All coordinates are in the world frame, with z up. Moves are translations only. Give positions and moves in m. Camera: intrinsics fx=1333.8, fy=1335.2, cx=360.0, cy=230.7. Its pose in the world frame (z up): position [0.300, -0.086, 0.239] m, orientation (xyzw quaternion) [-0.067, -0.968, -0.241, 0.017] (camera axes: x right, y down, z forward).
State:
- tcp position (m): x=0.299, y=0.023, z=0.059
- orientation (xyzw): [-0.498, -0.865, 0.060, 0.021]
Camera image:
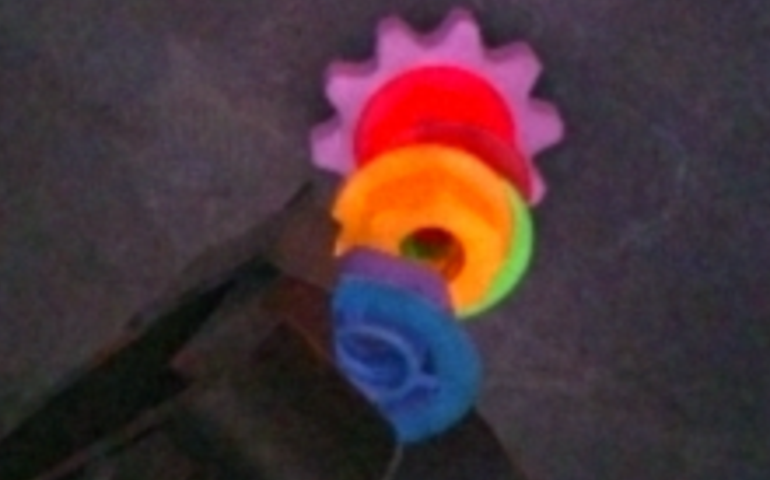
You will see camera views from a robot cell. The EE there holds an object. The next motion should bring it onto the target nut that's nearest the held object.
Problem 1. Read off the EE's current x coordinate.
0.299
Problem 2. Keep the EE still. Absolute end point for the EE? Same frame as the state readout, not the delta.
x=0.299, y=0.023, z=0.059
